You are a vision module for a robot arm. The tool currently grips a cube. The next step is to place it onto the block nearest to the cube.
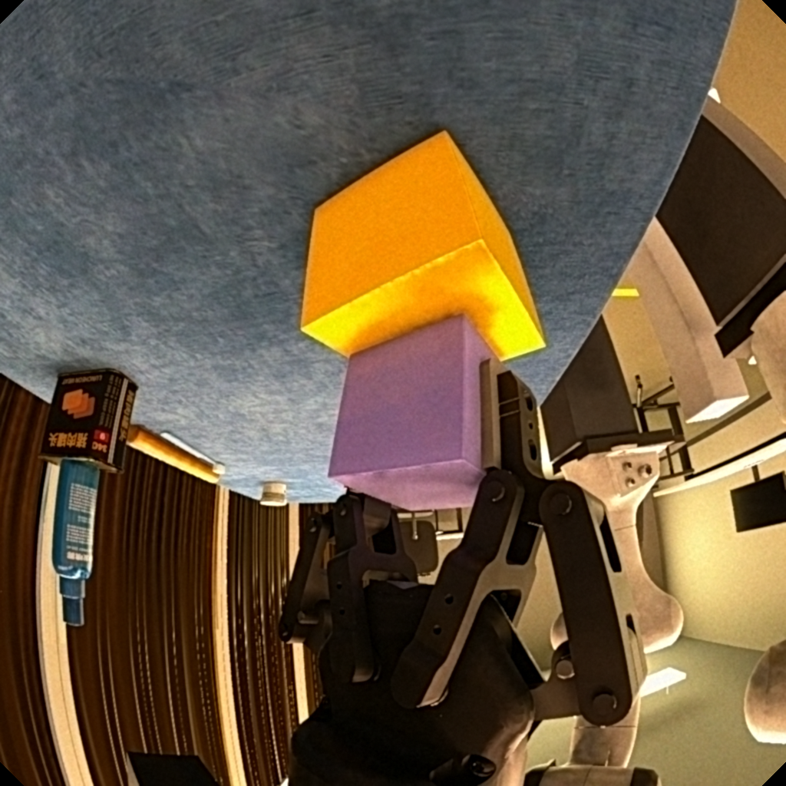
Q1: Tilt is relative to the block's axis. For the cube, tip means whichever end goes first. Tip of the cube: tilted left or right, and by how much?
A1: Right by 8°
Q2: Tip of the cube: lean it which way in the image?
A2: Left
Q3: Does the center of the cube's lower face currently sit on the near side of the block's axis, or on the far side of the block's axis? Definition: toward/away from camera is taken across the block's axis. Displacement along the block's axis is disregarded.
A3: far side
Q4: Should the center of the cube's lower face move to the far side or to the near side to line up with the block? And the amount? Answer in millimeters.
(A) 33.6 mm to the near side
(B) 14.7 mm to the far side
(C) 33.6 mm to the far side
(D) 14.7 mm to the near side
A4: D
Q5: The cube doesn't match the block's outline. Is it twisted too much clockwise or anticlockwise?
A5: anticlockwise
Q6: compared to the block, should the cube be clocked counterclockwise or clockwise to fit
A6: clockwise
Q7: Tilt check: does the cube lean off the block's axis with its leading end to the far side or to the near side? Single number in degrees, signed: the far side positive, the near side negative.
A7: 6
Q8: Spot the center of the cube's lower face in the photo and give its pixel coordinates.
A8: [437, 369]
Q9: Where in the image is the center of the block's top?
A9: [434, 336]
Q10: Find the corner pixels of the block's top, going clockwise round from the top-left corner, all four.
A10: [299, 330], [483, 239], [546, 346], [406, 392]
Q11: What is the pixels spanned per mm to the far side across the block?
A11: 1.4
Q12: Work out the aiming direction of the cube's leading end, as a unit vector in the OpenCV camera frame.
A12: [0.10, -0.87, 0.49]
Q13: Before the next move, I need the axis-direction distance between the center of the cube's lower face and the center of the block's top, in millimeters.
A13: 5.7 mm
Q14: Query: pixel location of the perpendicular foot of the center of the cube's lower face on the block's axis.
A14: [436, 350]
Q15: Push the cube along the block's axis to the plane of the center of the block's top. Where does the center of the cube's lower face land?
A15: [435, 356]
